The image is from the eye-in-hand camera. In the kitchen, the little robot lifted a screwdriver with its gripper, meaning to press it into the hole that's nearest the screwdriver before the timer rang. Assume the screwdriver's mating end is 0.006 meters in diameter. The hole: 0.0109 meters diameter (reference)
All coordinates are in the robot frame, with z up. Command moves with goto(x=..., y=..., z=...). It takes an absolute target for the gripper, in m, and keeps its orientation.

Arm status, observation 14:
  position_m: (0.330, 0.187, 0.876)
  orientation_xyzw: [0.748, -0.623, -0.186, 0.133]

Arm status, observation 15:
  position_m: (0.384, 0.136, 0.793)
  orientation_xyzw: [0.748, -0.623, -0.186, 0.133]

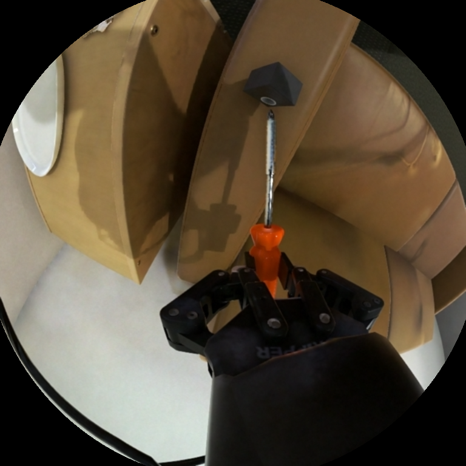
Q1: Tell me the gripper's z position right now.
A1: 0.793
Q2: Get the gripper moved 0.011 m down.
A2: goto(x=0.384, y=0.136, z=0.782)
